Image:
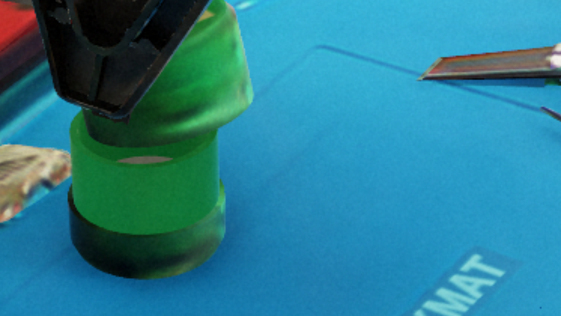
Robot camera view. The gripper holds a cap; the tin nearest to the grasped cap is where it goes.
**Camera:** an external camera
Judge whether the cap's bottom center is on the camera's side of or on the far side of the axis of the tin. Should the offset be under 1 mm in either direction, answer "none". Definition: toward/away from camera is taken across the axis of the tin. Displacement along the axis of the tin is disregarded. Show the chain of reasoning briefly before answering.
Bottom at [169, 110], tin at [143, 128]
Gap along the axis ≈ 4.8 mm
Pushed straight on, it lands at [170, 133]
Its miss has a component of 6.7 px towards the camera
Scale that way ≈ 2.99 px/mm
Offset = 6.7 / 2.99 = 2.2 mm
Answer: camera's side
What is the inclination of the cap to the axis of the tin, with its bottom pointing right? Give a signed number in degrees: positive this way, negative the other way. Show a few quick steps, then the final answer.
Bottom at [169, 110]
10 mm back along its center line: [157, 58]
If it were straight, that would be at [168, 60]
The difference has a component of 10.3 px left
At about 5.78 px/mm, that's 10.3 / 5.78 = 1.8 mm
Its upper end leans asin(1.8 / 10) = 10° that way, so its bottom points right
Answer: 10
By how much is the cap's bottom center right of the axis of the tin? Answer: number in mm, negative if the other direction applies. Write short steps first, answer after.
Bottom at [169, 110], tin at [143, 128]
Gap along the axis ≈ 4.8 mm
Pushed straight on, it lands at [170, 133]
Its miss has a component of 26.9 px right
Scale that way ≈ 5.68 px/mm
Offset = 26.9 / 5.68 = 4.7 mm
Answer: 4.7
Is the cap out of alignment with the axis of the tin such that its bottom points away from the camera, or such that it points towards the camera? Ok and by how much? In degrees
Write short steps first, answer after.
If it were straight, the cap would be seen about 59° from end-on
It's seen about 68° from end-on
Its upper end leans 68 - 59 = 9° away from the camera, so its bottom points towards the camera
Answer: towards, 9°
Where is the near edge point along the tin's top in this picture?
[144, 168]
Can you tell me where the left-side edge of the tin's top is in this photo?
[68, 130]
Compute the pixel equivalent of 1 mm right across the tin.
5.7
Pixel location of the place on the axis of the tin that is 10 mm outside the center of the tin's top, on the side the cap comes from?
[141, 79]
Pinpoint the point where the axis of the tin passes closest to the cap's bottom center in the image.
[142, 104]
